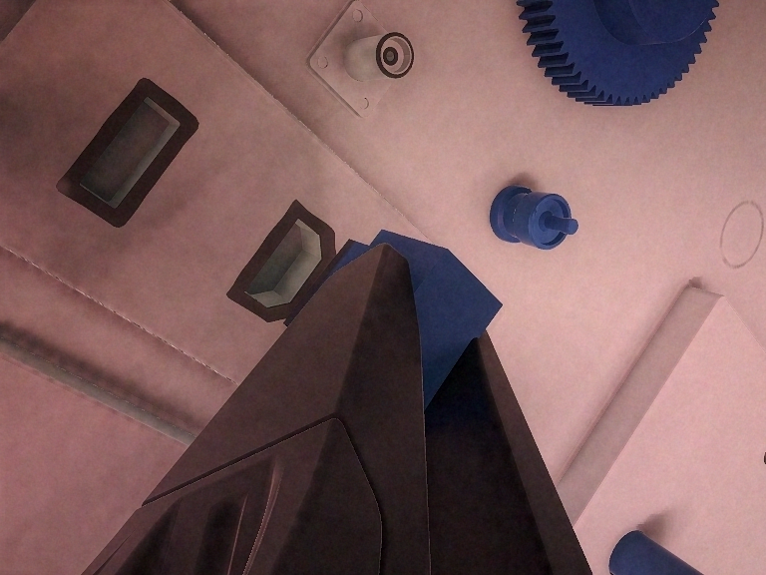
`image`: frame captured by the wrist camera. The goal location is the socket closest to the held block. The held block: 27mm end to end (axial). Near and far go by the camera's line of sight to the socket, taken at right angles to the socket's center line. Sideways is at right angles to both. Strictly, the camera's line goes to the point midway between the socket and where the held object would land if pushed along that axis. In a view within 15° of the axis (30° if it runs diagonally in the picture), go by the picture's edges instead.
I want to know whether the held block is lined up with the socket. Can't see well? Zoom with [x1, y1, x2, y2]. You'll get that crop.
[50, 60, 420, 430]
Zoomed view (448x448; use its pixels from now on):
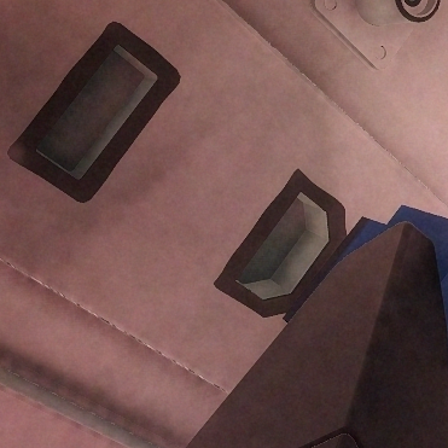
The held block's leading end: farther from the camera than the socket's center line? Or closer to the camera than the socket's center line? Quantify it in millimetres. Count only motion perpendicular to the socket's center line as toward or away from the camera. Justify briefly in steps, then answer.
Leading end at (344, 284), socket at (290, 252)
Gap along the axis ≈ 33.1 mm
Pushed straight in, it lands at (260, 236)
Its miss has a component of 33.9 px closer to the camera
Scale that way ≈ 5.58 px/mm
Offset = 33.9 / 5.58 = 6.1 mm
Answer: 6.1 mm closer
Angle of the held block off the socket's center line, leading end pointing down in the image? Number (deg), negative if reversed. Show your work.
Leading end at (344, 284)
10 mm back along its center line: (379, 303)
If it were straight, that would be at (379, 305)
The difference has a component of 1.7 px up in the image
At about 8.43 px/mm, that's 1.7 / 8.43 = 0.2 mm
Its back end leans asin(0.2 / 10) = 1° that way, so its leading end points down in the image
Answer: 1
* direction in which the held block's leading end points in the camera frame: [-0.49, -0.21, 0.85]
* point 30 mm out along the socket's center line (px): (369, 297)
